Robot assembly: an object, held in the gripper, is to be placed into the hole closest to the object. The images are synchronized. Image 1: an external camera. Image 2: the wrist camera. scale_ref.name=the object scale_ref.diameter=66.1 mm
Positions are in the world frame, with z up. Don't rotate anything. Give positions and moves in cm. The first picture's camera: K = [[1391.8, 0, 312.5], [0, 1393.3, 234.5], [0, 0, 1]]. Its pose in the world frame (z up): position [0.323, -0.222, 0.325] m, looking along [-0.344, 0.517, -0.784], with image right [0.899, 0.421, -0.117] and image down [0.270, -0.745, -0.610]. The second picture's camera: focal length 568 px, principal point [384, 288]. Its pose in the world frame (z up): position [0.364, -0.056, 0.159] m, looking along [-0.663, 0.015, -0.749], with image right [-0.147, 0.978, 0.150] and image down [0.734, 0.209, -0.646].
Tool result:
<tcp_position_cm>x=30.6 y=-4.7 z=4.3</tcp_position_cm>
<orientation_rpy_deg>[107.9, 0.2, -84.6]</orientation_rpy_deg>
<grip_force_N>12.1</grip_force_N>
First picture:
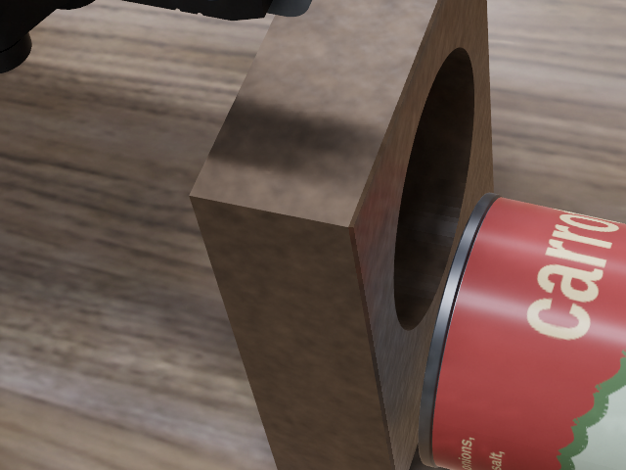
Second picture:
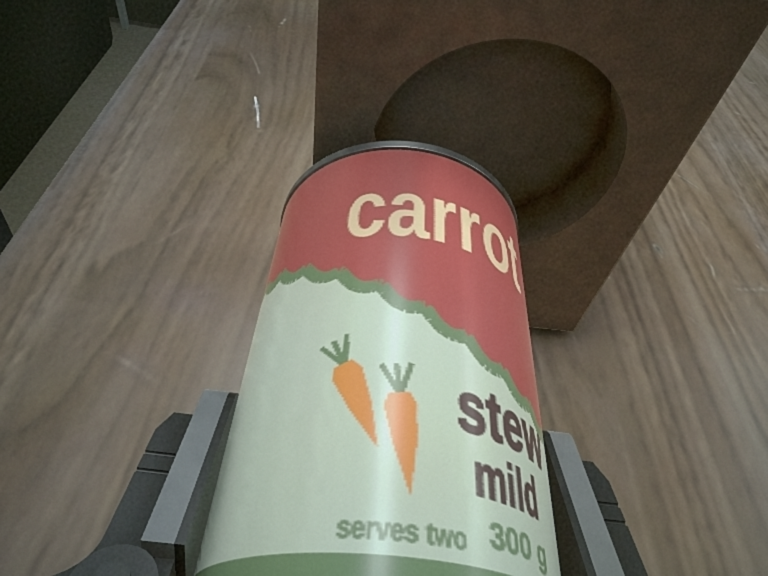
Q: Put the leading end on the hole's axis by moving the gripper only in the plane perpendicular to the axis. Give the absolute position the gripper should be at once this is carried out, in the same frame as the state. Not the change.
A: x=30.4 y=-2.5 z=6.5
